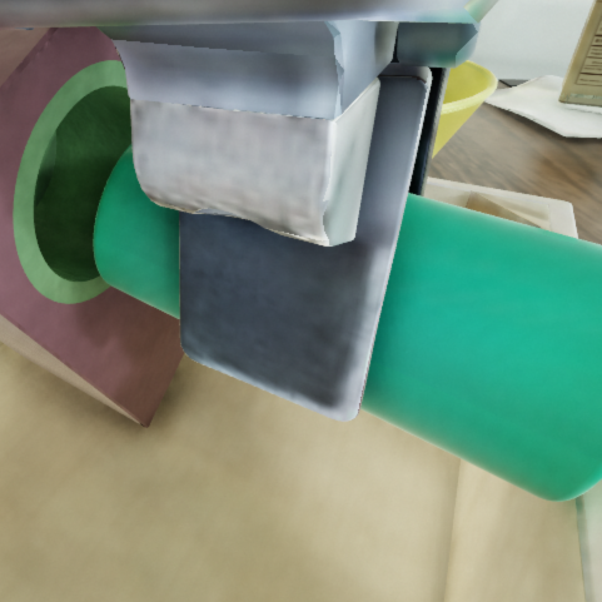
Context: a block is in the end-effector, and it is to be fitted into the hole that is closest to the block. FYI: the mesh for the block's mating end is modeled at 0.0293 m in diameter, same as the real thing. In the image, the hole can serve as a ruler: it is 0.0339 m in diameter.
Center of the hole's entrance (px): [104, 187]
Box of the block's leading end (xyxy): [89, 125, 180, 284]
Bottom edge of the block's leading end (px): [114, 285]
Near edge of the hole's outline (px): [38, 167]
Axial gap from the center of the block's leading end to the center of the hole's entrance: 5 mm
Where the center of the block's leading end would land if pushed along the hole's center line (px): [117, 201]

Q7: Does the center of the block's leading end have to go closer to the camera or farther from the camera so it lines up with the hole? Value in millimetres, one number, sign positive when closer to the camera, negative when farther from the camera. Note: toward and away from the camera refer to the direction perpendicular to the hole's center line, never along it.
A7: +5

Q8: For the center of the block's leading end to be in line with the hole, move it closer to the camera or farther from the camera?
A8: Closer

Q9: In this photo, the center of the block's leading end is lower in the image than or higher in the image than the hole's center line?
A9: Lower

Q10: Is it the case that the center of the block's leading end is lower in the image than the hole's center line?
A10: Yes

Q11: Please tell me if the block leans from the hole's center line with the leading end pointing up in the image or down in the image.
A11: Up

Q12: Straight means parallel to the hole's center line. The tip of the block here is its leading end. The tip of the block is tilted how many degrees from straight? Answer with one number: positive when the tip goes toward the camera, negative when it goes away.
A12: +3°

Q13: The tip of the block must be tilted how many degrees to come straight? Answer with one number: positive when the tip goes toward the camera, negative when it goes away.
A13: -3°
